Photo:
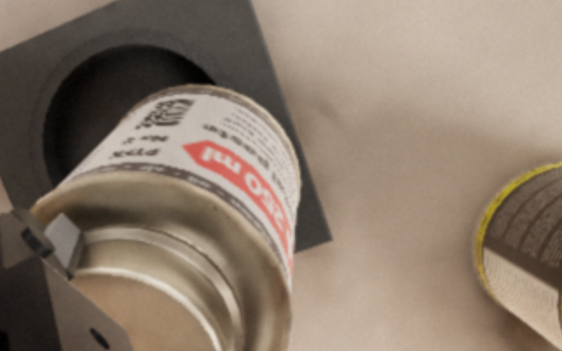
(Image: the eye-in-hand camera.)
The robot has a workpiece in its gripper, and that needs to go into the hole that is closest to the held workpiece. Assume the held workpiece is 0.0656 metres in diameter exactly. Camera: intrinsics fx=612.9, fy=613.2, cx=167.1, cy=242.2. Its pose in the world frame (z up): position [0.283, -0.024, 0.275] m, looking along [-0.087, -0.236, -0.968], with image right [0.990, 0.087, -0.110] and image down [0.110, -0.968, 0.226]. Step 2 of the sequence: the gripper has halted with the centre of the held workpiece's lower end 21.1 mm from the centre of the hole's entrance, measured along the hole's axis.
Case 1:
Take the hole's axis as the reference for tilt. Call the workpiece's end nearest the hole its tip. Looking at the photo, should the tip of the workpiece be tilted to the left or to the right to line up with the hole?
To the left.
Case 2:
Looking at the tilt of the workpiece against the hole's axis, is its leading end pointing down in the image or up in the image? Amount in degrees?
up, 13.7°
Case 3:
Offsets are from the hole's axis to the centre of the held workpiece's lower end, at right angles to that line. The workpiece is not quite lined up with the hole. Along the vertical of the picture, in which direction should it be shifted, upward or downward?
Upward
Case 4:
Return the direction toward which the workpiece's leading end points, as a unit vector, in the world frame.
[0.08, 0.24, -0.97]
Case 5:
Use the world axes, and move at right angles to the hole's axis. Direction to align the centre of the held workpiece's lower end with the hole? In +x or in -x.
-x
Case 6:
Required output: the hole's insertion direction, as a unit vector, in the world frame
[0.00, 0.00, -1.00]
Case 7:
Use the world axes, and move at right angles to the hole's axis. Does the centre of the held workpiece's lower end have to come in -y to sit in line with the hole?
no
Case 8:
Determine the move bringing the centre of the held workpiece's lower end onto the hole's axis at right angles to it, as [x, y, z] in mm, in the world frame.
[-24.7, 8.2, 0.0]
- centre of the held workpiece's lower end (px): (199, 183)
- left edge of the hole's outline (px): (42, 146)
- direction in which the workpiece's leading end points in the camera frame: [0.21, -0.45, 0.87]
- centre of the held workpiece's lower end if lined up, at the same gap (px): (127, 151)
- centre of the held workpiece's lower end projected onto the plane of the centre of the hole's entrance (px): (202, 176)
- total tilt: 15.0°
